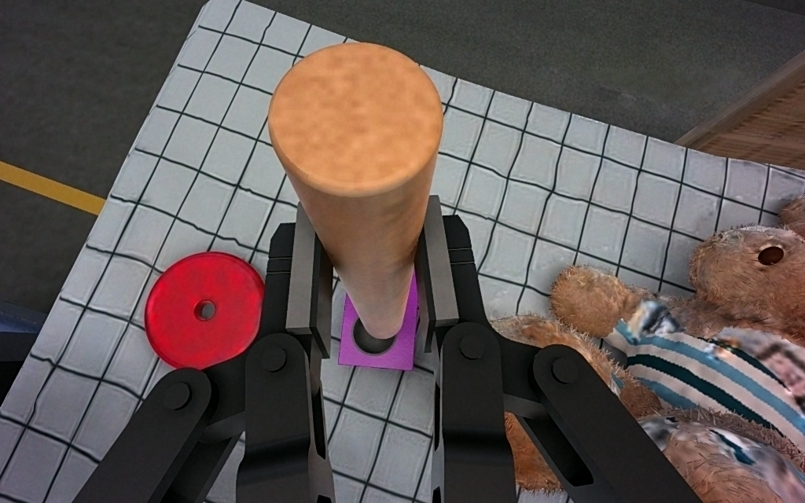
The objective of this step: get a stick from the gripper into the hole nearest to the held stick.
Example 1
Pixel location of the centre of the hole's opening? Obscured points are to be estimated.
(374, 332)

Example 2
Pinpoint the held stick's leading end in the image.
(382, 318)

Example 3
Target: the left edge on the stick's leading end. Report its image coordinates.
(362, 318)

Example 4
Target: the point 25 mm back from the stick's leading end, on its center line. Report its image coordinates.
(382, 313)

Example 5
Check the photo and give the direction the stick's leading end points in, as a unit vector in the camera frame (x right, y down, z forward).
[-0.03, 0.29, 0.96]

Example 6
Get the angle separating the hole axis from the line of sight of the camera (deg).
3

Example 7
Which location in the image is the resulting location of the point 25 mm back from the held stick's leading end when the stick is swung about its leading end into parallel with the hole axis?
(382, 315)

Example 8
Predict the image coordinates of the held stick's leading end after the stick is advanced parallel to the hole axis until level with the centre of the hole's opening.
(383, 321)

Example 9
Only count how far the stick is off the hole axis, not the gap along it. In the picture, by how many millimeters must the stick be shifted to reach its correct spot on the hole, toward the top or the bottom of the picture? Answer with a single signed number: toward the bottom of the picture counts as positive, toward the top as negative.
+7.9 mm

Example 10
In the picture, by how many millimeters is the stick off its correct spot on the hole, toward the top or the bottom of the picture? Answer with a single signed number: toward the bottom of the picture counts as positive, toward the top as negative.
-7.9 mm

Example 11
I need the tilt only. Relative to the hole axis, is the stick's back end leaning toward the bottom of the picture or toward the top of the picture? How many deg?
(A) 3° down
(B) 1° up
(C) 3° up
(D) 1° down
C

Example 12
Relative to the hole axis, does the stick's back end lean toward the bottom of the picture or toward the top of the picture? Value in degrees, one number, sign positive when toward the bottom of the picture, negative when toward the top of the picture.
-3

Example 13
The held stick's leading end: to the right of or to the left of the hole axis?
Right

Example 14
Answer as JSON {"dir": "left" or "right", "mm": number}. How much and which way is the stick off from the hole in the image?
{"dir": "right", "mm": 6.5}

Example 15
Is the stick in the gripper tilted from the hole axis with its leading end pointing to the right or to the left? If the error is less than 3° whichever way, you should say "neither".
neither

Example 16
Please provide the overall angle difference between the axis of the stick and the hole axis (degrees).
3
